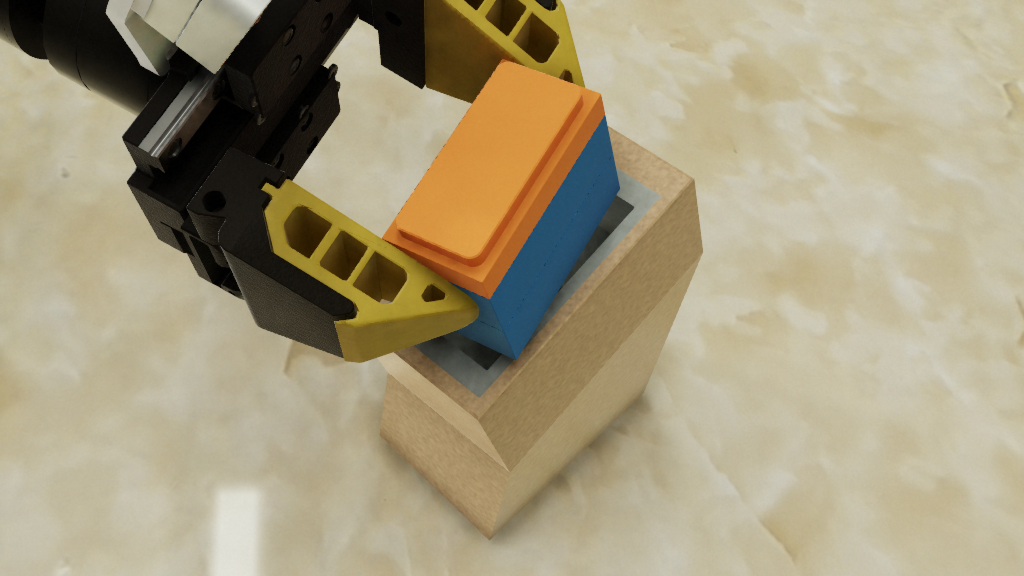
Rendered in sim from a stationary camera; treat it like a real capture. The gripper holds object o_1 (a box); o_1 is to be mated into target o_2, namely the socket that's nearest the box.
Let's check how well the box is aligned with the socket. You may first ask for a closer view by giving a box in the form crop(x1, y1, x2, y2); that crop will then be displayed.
crop(330, 10, 770, 450)
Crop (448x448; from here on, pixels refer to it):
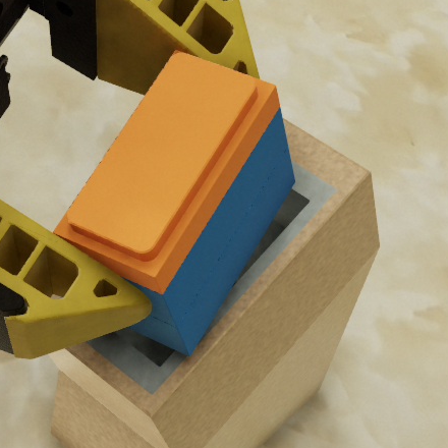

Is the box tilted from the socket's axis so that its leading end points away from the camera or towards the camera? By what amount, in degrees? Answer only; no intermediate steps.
0°

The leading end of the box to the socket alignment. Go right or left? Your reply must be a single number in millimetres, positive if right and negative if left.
-2.0

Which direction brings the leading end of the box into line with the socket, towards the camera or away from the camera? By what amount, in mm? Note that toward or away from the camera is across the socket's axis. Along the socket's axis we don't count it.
Away, 2.4 mm

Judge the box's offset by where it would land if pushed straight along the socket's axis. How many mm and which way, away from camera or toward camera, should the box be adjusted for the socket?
2.4 mm away from the camera.

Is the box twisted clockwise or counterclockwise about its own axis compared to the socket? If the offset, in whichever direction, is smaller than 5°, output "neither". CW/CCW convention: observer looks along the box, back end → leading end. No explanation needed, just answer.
Counterclockwise

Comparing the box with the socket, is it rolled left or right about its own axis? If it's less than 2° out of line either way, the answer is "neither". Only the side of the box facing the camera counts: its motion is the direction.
Right

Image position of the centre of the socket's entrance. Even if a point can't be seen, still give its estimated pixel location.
[192, 250]

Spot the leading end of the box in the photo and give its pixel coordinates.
[198, 247]

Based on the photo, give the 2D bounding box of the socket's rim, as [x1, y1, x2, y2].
[73, 143, 310, 367]

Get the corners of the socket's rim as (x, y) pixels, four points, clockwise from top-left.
[221, 143], [310, 200], [159, 367], [73, 300]

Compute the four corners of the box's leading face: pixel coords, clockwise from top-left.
[205, 146], [296, 181], [190, 357], [97, 314]

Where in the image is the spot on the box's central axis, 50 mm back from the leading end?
[164, 153]

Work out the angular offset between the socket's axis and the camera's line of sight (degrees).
31°

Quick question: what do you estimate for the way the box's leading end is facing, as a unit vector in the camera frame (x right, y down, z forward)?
[0.19, 0.46, 0.87]

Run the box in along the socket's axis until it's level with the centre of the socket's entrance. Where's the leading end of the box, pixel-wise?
[200, 254]
